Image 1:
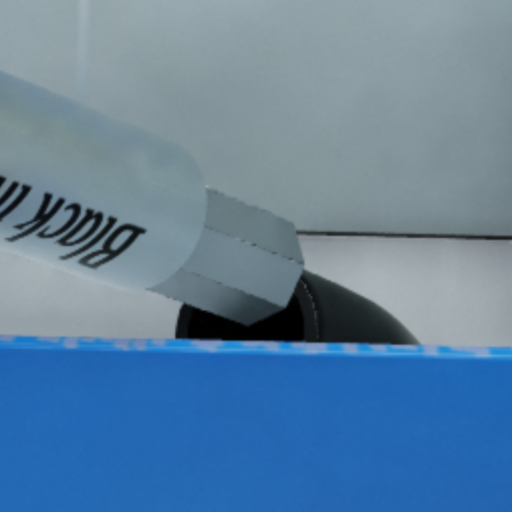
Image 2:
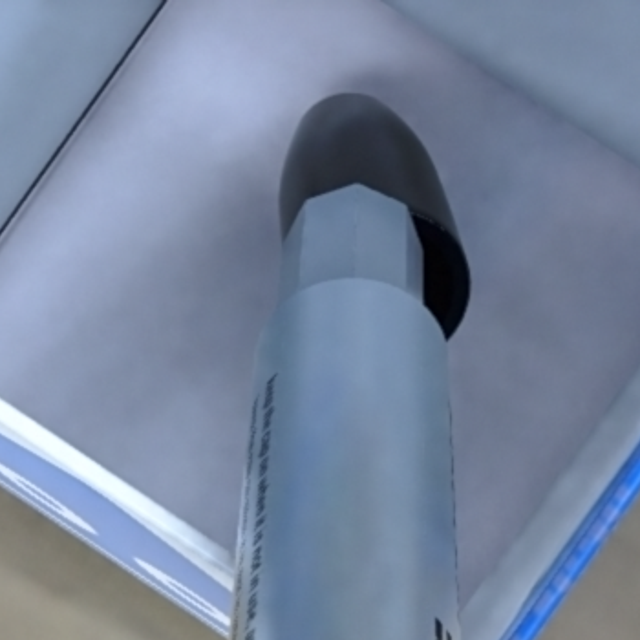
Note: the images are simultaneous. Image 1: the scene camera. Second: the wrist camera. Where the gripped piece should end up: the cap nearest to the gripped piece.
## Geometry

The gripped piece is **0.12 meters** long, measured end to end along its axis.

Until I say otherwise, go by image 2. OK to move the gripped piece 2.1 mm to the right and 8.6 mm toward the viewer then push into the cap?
Not yet. That move goes the wrong way. Tilt the gripped piece's tail end 6° to the right and 2° toward the viewer, pivoting on its leading end. Move the gripped piece 2.1 mm to the right and 8.6 mm away from the viewer. Then guide it straight in.
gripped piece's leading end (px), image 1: (254, 266)
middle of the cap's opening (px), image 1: (245, 332)
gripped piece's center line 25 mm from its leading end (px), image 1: (150, 227)
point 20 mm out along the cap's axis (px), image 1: (177, 307)
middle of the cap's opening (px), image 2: (380, 293)
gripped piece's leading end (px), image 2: (352, 247)
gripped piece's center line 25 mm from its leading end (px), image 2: (348, 356)
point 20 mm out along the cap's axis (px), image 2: (396, 370)
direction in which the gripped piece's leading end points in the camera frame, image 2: [0.10, -0.64, 0.76]
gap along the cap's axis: 3.9 mm
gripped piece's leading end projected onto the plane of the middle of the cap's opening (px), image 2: (349, 233)
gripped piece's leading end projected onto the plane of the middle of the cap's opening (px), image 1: (266, 271)
